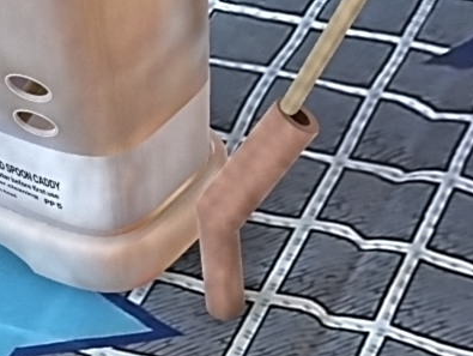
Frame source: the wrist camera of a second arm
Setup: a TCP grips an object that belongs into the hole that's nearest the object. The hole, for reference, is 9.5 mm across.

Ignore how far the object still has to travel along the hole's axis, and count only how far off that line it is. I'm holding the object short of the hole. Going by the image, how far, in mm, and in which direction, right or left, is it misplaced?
3.7 mm, left
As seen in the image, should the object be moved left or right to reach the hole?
Right
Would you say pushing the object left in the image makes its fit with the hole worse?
Yes
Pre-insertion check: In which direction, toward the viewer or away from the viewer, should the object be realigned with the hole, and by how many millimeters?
Away from the viewer, 8.0 mm
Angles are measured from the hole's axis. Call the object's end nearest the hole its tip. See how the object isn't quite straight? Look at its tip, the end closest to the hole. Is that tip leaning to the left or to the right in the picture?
Right
